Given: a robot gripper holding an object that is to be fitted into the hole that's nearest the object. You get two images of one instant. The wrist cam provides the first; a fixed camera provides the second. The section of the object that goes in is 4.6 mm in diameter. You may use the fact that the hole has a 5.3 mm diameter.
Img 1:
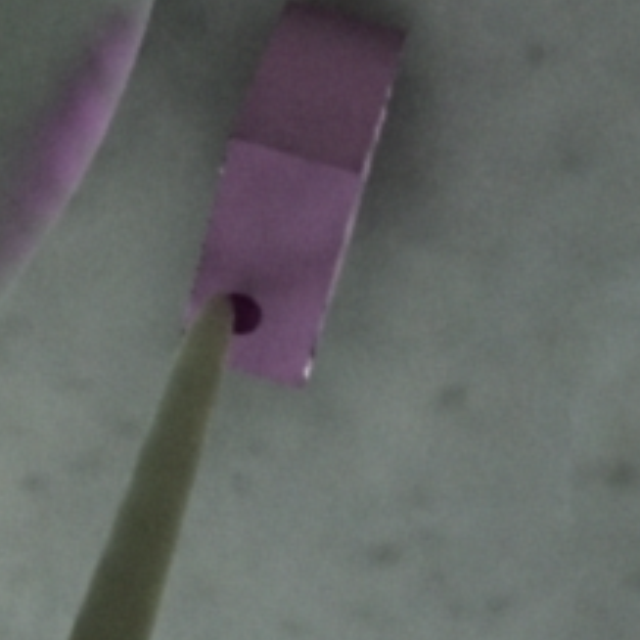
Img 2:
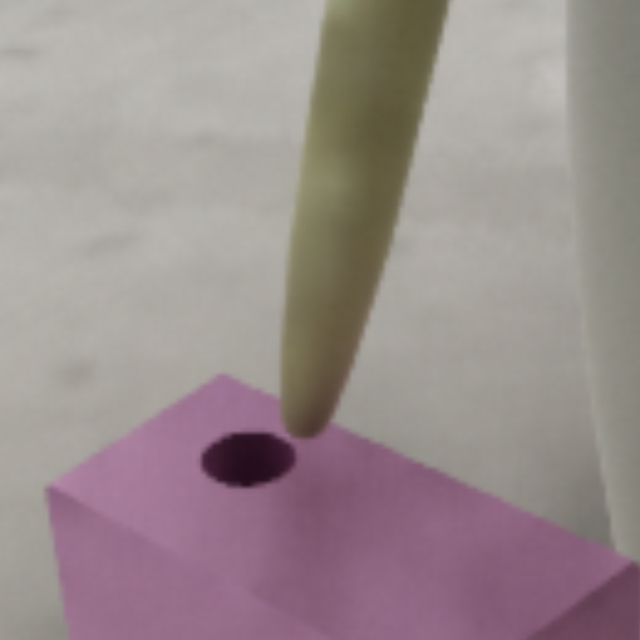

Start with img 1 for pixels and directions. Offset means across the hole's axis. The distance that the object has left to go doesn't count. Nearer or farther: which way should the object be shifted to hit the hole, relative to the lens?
Farther
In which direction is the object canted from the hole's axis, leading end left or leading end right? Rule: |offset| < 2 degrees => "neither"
neither
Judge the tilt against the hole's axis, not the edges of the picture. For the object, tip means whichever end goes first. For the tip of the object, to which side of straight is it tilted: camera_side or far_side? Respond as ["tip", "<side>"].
["tip", "far_side"]
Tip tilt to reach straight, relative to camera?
17° toward the camera.
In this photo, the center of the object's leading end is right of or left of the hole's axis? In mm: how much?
Left, 2 mm
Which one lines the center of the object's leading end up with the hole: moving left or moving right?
Right
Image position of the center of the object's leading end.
(220, 300)
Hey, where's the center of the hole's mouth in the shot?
(238, 313)
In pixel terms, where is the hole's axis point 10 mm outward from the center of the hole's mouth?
(220, 363)
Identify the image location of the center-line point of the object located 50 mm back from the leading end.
(169, 457)
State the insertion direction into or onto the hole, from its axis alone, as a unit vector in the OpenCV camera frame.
[0.16, -0.43, 0.89]
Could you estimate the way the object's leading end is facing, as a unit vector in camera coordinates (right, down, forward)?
[0.05, -0.18, 0.98]
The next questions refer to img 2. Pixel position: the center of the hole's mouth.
(248, 458)
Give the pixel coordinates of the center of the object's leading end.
(302, 430)
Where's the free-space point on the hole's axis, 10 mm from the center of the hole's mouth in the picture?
(234, 317)
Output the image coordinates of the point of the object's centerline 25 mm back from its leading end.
(366, 104)
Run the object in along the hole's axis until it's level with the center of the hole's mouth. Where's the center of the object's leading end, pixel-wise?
(304, 456)
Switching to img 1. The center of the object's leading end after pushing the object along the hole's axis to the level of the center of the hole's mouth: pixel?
(224, 291)
